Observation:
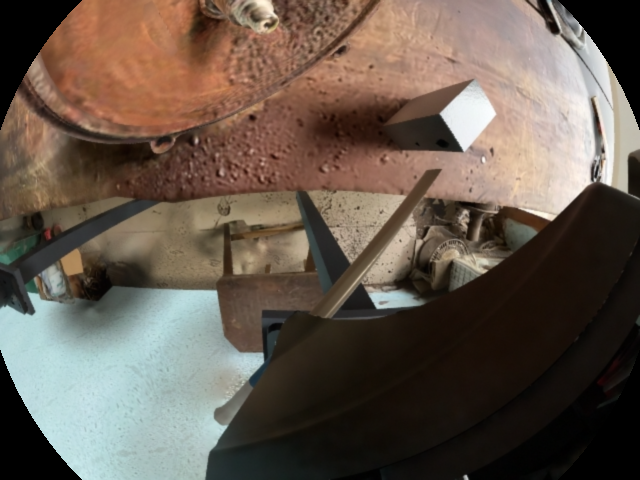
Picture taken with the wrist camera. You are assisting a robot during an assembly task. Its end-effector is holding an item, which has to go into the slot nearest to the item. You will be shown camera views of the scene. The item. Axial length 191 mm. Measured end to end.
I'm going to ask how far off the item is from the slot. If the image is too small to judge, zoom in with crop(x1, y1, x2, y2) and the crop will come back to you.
crop(350, 100, 500, 250)
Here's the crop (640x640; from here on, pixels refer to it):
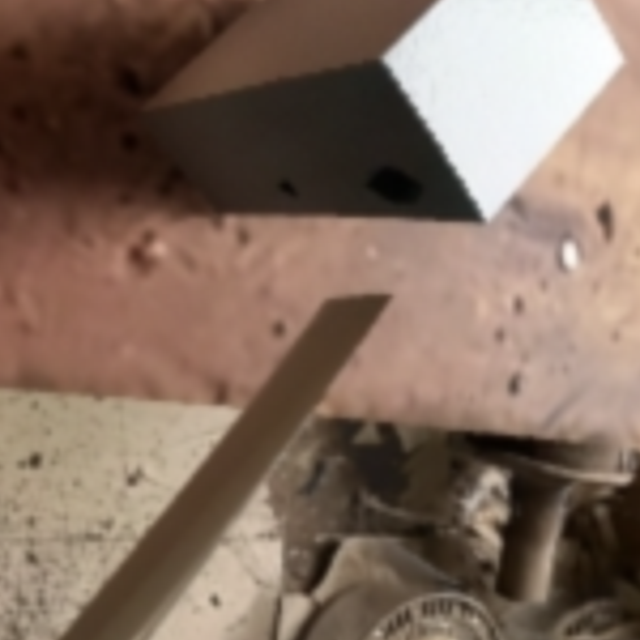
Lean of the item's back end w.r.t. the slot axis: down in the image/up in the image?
down
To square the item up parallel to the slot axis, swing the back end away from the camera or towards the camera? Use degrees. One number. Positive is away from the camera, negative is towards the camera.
11
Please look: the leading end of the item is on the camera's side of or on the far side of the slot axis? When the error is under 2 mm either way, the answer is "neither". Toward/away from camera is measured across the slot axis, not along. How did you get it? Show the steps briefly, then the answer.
Leading end at (358, 297), slot at (393, 185)
Gap along the axis ≈ 18.4 mm
Pushed straight in, it lands at (438, 209)
Its miss has a component of 14.6 px towards the camera
Scale that way ≈ 3.43 px/mm
Offset = 14.6 / 3.43 = 4.3 mm
=> camera's side
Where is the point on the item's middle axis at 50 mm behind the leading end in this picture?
(138, 597)
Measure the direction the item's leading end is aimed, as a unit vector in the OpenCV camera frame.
[0.64, -0.77, 0.06]
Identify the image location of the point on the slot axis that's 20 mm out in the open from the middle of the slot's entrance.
(306, 277)
